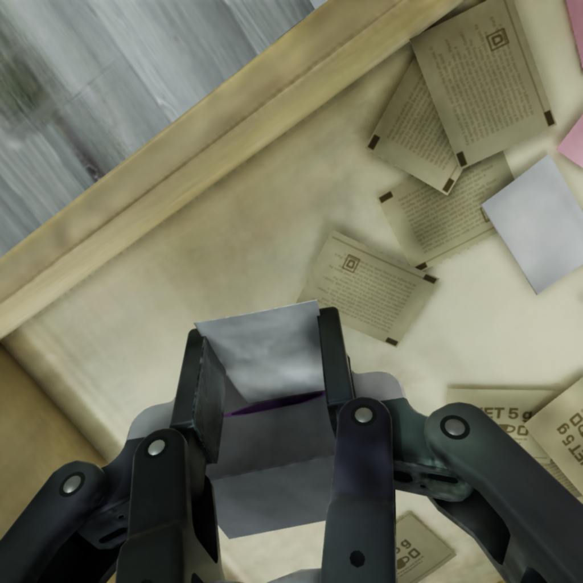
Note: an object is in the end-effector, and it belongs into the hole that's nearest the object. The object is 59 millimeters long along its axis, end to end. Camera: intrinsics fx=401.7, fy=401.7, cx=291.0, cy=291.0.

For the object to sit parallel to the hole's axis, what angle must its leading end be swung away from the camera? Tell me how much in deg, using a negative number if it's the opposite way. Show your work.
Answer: If it were straight, the object would be seen about 41° from end-on
It's seen about 27° from end-on
Its back end leans 41 - 27 = 14° towards the camera, so its leading end points away from the camera
Answer: -14
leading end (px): (292, 395)
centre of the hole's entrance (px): (276, 404)
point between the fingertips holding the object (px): (269, 337)
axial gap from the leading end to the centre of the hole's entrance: 1.0 mm
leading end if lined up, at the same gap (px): (275, 402)
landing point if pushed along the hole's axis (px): (293, 397)
